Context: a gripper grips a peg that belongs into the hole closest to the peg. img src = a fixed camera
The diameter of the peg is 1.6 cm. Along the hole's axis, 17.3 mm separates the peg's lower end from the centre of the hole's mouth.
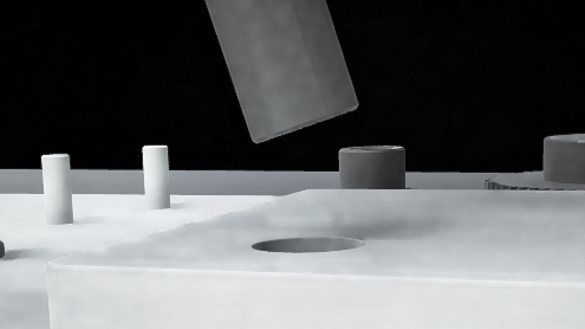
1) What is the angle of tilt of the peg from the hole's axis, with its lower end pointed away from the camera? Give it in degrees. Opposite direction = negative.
-3

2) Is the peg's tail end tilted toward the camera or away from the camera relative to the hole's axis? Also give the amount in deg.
3° away

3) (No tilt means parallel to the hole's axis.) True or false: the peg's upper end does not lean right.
true
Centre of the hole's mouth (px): [308, 244]
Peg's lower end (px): [306, 126]
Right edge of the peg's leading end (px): [359, 107]
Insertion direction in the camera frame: [0.03, 0.97, 0.22]
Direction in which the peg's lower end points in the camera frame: [0.32, 0.93, 0.16]
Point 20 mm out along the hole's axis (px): [305, 106]
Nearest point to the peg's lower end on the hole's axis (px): [305, 125]
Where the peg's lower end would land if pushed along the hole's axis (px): [309, 246]
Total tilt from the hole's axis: 17°
